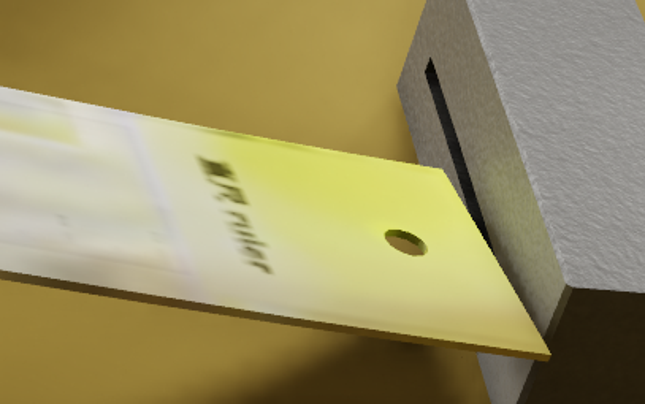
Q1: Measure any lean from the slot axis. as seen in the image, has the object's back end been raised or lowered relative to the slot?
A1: it's been raised.
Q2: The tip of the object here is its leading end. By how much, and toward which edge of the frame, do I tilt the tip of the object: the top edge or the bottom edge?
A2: 5° toward the top edge
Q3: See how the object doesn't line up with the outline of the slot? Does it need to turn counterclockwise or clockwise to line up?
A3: clockwise
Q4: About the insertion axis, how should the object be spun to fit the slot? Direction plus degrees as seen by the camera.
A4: CW 9°
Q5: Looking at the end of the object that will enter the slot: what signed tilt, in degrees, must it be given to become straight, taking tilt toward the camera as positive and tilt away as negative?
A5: 8°
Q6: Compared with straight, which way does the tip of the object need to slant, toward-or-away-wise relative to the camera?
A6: Toward the camera
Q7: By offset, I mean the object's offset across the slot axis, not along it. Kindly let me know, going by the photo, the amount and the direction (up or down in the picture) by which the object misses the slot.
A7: Down, 11 mm
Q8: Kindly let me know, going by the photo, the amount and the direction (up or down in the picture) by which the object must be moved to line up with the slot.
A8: Up, 11 mm
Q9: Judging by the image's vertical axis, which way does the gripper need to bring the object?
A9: Up
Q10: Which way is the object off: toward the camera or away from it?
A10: Toward the camera, 20 mm.
